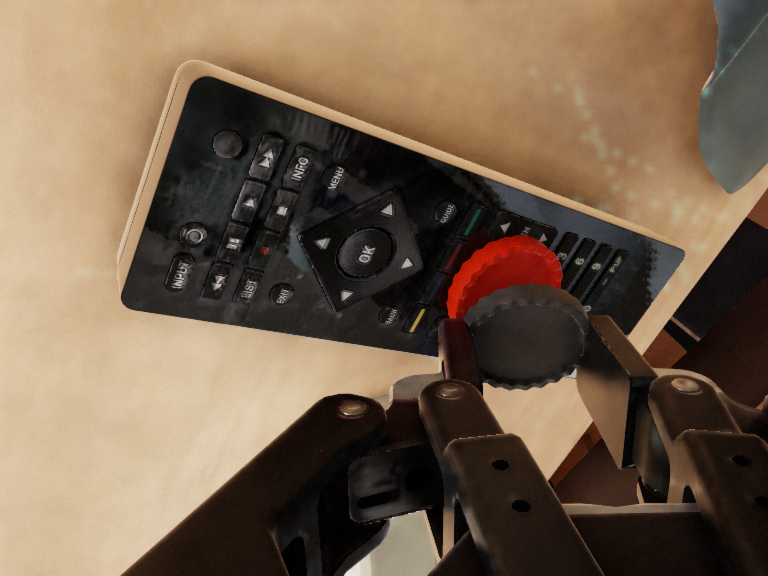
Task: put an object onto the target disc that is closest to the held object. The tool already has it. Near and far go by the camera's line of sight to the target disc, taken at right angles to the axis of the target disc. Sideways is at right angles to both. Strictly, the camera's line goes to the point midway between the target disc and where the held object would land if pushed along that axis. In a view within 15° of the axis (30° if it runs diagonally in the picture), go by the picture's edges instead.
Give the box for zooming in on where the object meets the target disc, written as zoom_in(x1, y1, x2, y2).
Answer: zoom_in(430, 170, 720, 460)
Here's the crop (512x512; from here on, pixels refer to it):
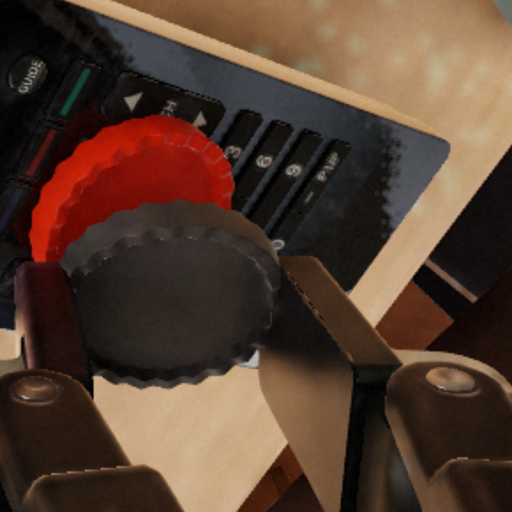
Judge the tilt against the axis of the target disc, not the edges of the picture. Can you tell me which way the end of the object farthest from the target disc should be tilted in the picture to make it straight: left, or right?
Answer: Right
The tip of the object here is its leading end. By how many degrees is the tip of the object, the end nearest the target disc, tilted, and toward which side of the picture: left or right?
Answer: 20.6° to the right
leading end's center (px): (162, 283)
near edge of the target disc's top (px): (92, 170)
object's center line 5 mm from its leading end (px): (167, 308)
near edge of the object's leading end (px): (107, 213)
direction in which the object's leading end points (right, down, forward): [0.01, -0.65, 0.76]
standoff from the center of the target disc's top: 11.5 mm
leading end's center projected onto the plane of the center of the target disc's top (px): (122, 238)
